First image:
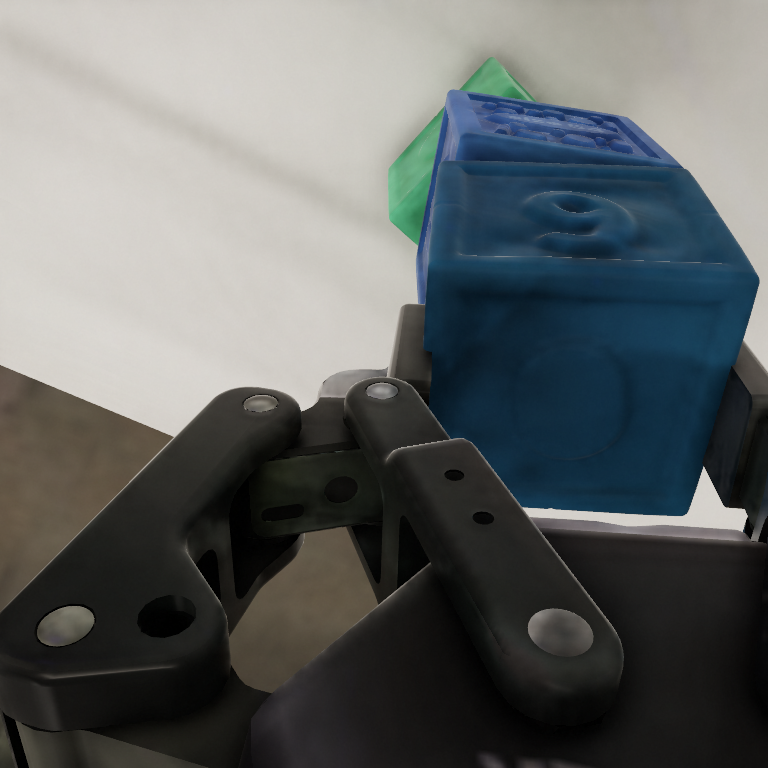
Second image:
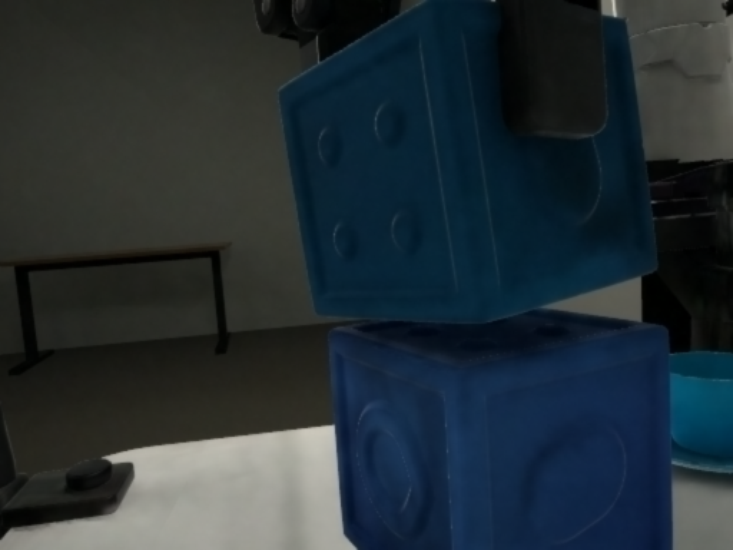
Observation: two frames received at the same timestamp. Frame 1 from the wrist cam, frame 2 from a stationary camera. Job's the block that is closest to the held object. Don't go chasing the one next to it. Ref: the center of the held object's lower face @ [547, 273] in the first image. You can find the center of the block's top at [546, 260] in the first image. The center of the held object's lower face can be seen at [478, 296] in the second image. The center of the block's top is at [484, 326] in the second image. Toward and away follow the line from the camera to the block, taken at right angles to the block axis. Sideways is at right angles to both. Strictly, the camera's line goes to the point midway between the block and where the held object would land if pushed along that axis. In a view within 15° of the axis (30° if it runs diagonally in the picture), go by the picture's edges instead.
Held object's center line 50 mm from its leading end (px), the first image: [569, 391]
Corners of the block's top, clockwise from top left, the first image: [460, 132], [690, 169], [619, 369], [418, 340]
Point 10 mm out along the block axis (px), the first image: [553, 276]
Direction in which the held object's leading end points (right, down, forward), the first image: [0.09, -0.56, 0.82]
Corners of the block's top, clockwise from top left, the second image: [324, 327], [499, 299], [672, 323], [457, 371]
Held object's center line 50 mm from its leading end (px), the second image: [445, 70]
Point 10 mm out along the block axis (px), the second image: [482, 281]
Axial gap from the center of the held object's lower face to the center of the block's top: 6.6 mm
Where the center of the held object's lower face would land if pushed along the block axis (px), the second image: [480, 326]
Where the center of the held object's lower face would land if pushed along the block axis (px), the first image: [543, 262]
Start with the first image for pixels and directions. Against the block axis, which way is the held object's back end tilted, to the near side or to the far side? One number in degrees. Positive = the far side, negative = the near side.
1
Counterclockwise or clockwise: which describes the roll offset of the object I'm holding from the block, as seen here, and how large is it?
Counterclockwise, 8°.
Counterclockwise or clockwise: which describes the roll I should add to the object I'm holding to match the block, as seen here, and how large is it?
Clockwise, 8°.
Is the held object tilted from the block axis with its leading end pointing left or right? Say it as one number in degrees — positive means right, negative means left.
5
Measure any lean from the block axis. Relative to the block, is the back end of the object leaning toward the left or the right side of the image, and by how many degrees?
Toward the left side, 5 degrees
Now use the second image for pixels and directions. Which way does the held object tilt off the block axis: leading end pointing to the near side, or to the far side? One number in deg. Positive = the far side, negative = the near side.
-1
